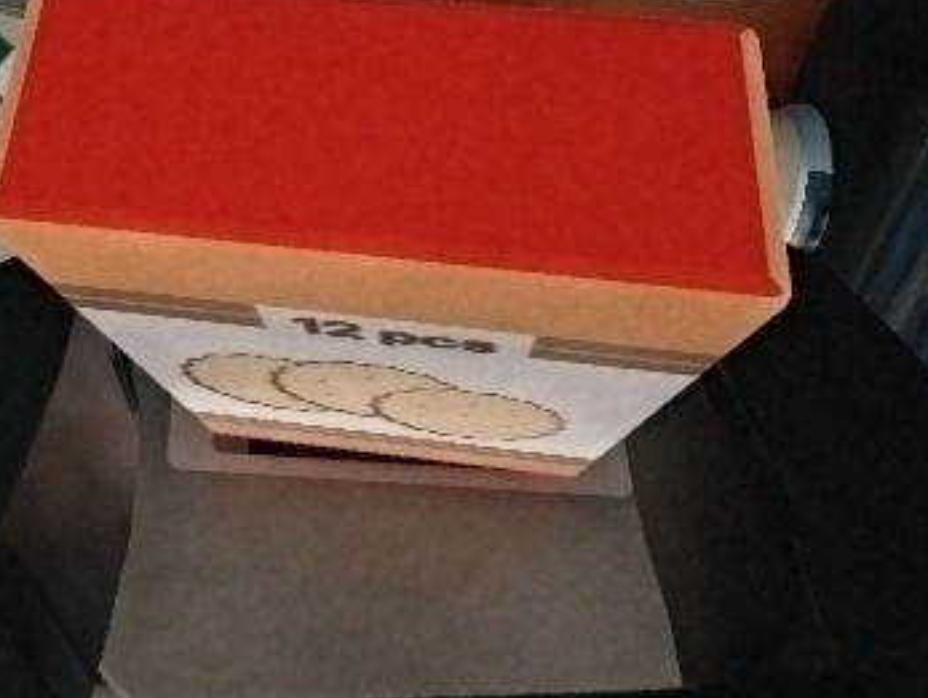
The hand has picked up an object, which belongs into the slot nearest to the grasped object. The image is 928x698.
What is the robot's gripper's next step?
Twist the object 4 deg anticlockwise, as seen from its tail end. Then slide it straight in.
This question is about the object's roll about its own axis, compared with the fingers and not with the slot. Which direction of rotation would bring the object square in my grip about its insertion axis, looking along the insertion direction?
Counterclockwise
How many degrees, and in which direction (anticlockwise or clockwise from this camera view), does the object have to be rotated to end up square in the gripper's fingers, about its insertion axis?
9°, anticlockwise
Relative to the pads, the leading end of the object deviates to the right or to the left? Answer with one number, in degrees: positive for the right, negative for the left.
0
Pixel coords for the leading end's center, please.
(393,384)
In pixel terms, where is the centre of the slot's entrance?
(394,388)
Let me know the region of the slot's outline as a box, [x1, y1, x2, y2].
[203, 309, 584, 475]
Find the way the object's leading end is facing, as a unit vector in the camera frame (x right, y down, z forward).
[0.05, 0.39, 0.92]
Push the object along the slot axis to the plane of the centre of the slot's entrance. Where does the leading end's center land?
(393,385)
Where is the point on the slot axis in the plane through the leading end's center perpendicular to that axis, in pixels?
(394,387)
